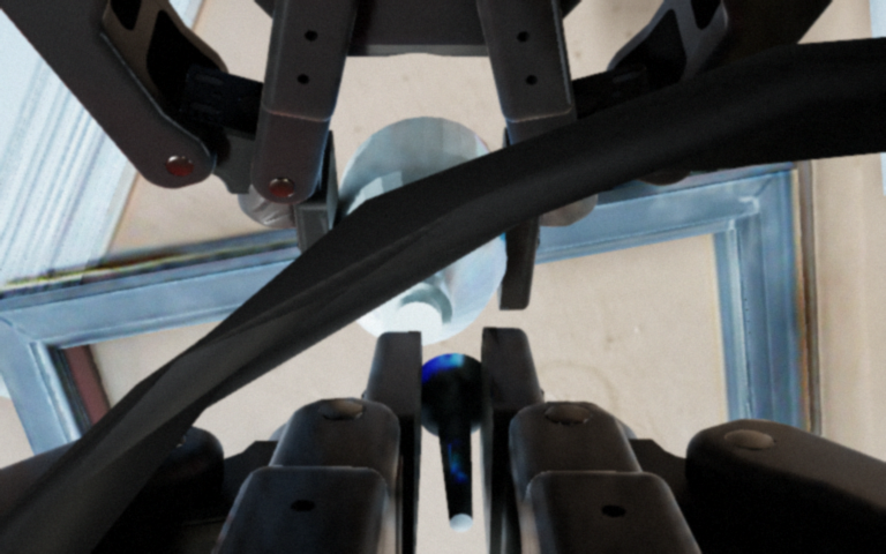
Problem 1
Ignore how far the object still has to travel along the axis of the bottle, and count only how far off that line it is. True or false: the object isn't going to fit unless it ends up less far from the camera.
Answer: False
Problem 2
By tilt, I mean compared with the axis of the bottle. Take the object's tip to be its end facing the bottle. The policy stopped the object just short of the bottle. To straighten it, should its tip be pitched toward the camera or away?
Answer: Its tip should be pitched away from the camera.
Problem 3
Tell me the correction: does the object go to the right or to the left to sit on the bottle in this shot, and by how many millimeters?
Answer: To the left, 5.4 millimeters
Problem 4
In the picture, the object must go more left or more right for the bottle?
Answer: More left
